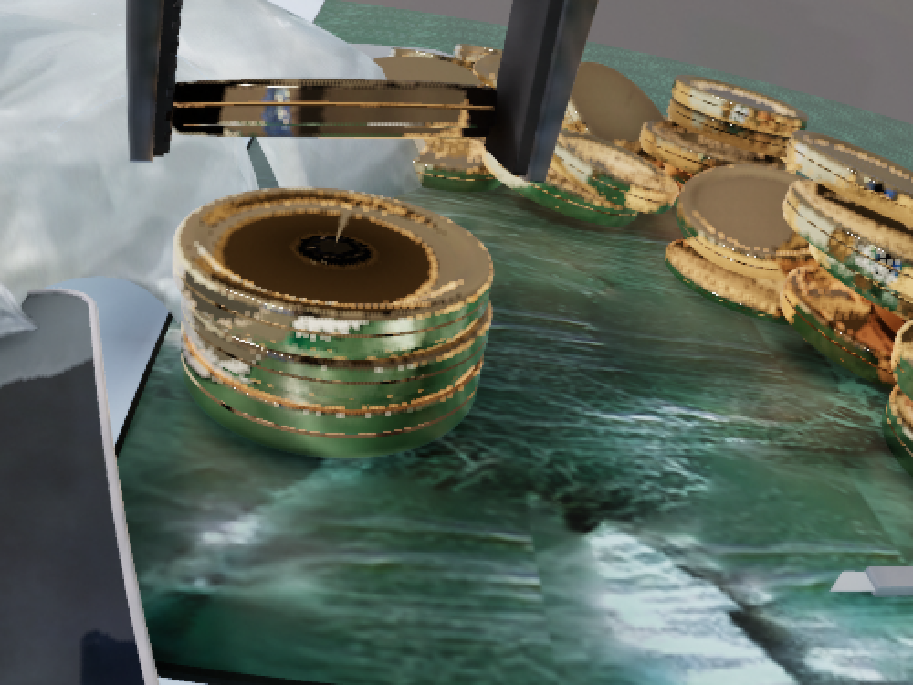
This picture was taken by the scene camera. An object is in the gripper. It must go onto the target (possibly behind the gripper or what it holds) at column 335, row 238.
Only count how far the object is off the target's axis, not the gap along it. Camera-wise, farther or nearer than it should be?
Farther
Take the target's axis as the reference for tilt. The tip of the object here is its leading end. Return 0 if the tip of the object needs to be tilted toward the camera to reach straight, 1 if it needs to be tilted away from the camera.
1
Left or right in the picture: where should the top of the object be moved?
Right
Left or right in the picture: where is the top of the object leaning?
Left
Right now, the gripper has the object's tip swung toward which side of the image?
Right
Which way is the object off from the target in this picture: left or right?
left
